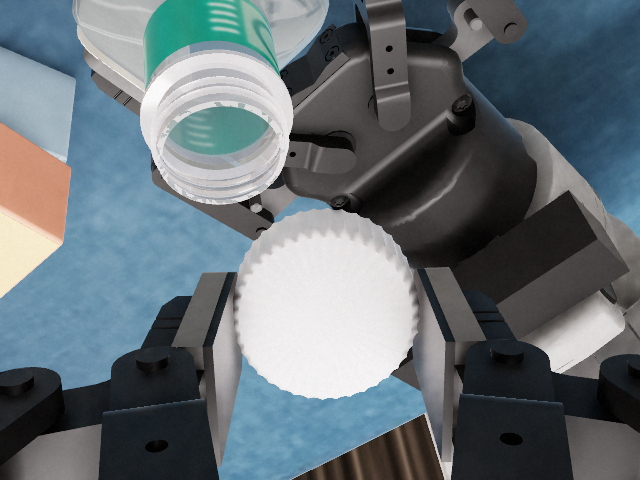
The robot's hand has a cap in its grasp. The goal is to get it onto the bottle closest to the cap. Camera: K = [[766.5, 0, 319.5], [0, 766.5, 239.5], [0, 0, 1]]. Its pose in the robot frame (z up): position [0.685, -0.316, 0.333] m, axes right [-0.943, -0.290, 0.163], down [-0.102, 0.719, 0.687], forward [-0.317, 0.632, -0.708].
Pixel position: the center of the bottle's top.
(222, 155)
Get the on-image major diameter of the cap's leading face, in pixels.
176 px
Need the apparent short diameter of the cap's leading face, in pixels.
162 px
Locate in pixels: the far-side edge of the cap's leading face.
(332, 369)
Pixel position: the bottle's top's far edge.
(232, 203)
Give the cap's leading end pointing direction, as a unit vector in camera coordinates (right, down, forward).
[-0.01, -0.32, 0.95]
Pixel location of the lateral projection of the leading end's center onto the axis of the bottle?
(236, 272)
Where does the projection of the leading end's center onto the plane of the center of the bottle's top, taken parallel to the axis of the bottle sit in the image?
(298, 176)
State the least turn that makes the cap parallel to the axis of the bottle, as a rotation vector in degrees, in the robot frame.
[-22, -15, 0]
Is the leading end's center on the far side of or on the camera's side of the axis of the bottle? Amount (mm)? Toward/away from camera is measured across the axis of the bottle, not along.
far side, 10 mm
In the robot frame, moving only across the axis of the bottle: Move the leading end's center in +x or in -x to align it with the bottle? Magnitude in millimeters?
+x, 20 mm
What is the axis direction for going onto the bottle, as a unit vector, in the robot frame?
[0.00, 0.00, -1.00]
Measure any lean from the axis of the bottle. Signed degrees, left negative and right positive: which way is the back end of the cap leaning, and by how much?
-6°
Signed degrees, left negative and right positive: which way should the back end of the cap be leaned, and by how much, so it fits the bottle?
+6°
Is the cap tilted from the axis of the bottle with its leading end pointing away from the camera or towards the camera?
away
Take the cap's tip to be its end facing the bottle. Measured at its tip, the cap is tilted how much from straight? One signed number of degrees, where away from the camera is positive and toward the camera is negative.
+26°
